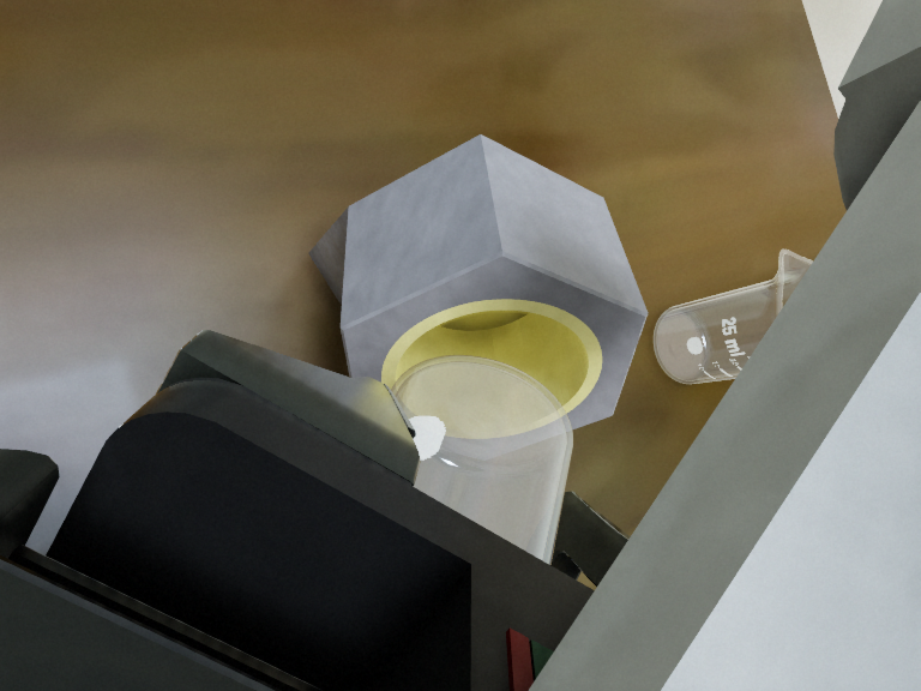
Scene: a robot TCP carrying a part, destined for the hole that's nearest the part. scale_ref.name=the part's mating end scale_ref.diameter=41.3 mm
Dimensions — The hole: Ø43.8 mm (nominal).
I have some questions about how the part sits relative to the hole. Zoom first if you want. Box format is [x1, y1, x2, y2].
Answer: [280, 260, 670, 650]
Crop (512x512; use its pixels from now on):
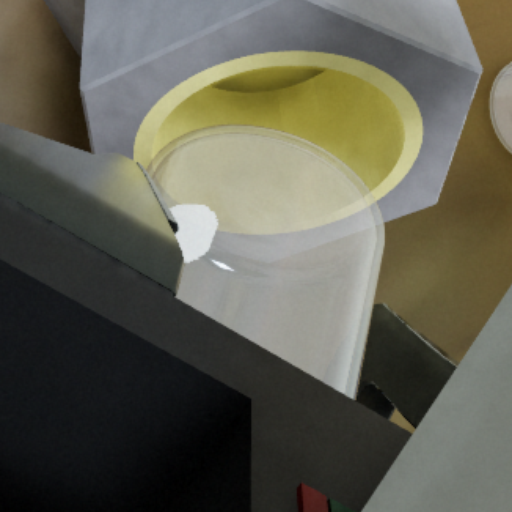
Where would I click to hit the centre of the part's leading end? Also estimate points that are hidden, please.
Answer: (266, 201)
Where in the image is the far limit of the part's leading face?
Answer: (272, 268)
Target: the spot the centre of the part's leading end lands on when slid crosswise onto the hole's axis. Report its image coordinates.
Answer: (283, 189)
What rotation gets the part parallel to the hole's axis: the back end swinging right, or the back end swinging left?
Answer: Right
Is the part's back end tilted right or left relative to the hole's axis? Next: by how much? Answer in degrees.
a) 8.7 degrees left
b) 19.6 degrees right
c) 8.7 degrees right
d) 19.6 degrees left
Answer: d
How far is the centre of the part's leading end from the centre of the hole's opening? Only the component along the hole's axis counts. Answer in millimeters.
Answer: 7.5 mm
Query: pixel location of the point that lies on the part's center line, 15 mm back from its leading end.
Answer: (242, 273)
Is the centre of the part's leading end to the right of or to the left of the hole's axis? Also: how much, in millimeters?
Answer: 3.1 mm left
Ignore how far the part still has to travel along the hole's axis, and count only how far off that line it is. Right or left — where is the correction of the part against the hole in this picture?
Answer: Right
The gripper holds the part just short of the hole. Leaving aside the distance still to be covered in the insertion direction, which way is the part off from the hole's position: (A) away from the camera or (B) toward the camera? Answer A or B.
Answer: A
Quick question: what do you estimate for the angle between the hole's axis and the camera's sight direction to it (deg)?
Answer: 52.2
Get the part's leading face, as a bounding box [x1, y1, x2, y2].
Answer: [159, 117, 380, 271]
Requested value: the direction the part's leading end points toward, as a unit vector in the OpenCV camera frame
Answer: [0.27, -0.68, 0.68]
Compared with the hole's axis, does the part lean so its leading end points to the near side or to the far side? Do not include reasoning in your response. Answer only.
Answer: Far side
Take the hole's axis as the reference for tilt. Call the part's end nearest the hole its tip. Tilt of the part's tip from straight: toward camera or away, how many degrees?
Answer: Away, 6.4°
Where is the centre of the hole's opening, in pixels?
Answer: (278, 154)
